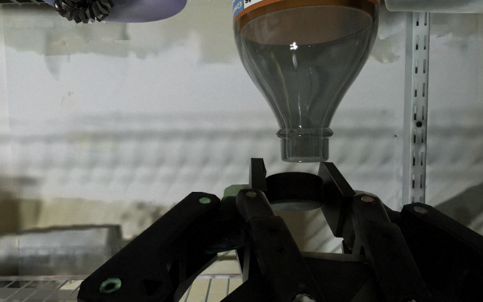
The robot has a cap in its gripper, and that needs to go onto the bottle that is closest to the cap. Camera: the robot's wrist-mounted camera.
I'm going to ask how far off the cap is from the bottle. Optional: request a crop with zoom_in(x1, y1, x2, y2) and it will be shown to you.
zoom_in(240, 140, 350, 250)
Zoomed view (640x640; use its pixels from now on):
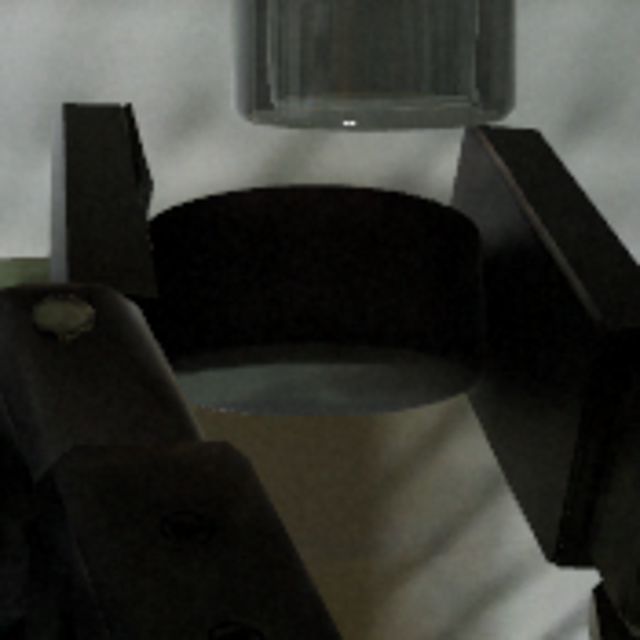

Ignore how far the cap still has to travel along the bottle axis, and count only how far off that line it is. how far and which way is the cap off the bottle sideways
5.6 mm left

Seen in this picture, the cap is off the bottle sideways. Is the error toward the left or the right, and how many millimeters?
Toward the left, 5.6 mm

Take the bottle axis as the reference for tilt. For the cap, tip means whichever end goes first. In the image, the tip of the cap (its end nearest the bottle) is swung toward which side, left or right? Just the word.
left

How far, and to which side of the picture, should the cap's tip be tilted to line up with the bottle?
2.1° to the right

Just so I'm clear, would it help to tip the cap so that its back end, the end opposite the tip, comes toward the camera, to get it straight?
No

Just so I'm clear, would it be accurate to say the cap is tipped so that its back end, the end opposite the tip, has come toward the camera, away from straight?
Yes

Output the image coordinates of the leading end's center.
(305, 239)

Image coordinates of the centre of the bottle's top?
(370, 118)

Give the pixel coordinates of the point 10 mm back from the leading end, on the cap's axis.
(308, 351)

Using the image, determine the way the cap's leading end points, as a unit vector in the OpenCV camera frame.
[0.04, -0.92, 0.39]

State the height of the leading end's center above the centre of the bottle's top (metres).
0.0107

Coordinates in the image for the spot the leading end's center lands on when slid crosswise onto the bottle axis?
(370, 239)

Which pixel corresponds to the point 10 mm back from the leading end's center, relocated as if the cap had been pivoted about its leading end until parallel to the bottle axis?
(305, 351)

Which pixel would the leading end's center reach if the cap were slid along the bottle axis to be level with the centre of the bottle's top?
(306, 118)
